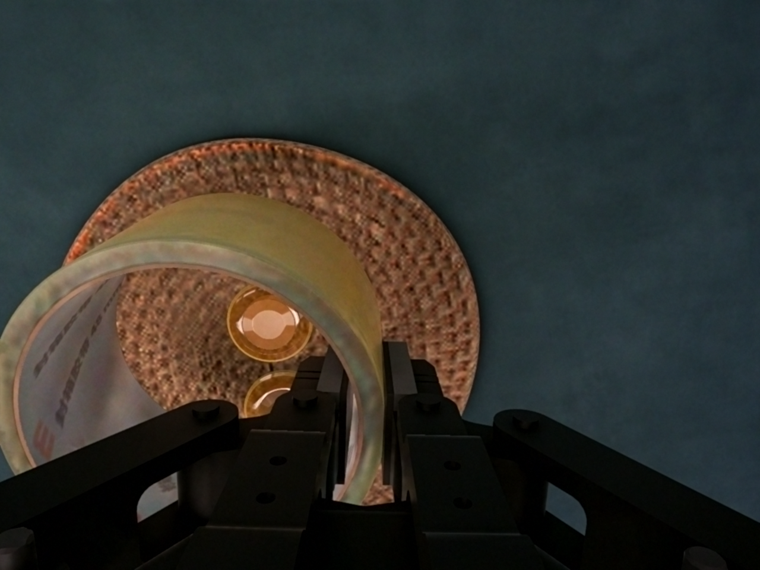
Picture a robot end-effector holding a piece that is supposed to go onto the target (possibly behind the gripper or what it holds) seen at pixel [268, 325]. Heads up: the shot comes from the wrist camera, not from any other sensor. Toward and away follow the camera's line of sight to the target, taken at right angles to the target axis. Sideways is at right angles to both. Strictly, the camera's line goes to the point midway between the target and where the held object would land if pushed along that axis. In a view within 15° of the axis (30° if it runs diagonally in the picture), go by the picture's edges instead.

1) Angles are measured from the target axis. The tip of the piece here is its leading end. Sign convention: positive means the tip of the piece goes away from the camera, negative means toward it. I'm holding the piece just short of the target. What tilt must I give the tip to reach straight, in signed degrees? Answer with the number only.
5.1
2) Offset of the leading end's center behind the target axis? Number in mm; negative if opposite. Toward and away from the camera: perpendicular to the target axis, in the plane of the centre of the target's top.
0
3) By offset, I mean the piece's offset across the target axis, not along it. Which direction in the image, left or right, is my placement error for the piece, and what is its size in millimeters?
Left, 7 mm
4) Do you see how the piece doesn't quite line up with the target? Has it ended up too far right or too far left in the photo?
It's ended up too far left.
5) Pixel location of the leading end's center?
(240, 333)
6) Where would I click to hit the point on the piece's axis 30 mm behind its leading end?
(216, 379)
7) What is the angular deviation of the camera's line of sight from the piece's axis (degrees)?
27.3°
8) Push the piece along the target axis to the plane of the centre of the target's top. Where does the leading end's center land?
(250, 315)
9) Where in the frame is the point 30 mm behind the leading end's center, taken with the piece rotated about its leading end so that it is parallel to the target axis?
(218, 370)
